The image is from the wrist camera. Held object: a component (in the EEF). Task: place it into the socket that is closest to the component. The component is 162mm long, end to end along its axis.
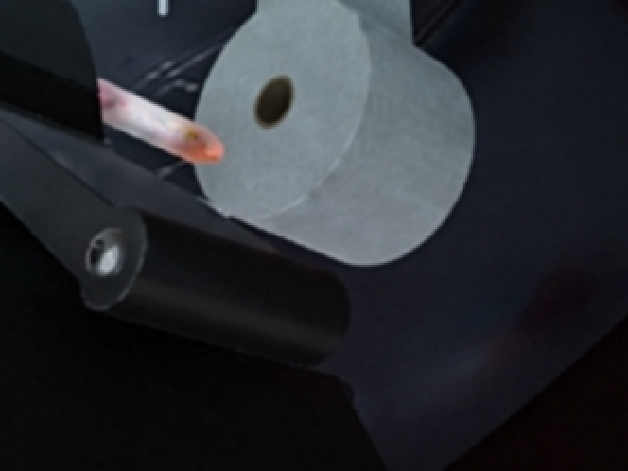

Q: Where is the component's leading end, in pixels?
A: (217, 153)
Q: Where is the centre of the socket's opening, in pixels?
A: (274, 101)
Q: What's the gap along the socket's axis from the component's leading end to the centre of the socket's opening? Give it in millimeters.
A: 13.5 mm
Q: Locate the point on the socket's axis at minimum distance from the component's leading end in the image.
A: (231, 79)
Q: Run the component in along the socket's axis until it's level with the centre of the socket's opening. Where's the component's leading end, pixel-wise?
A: (262, 173)
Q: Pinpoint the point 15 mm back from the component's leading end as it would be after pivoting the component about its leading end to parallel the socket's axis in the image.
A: (164, 129)
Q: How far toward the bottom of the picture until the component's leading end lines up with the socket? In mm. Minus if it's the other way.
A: -14.8
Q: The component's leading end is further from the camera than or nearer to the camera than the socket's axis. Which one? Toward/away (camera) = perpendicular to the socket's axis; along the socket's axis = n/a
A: Nearer
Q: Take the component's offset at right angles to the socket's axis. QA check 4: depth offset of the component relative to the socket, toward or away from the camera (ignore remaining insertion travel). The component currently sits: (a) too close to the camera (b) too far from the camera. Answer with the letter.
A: a
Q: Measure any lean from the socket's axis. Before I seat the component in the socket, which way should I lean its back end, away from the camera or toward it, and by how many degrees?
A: Toward the camera, by 10.1 degrees.
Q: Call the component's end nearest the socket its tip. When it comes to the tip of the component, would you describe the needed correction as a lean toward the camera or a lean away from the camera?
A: Away
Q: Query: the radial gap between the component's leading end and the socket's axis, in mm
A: 16.3
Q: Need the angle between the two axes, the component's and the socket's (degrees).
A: 10.1
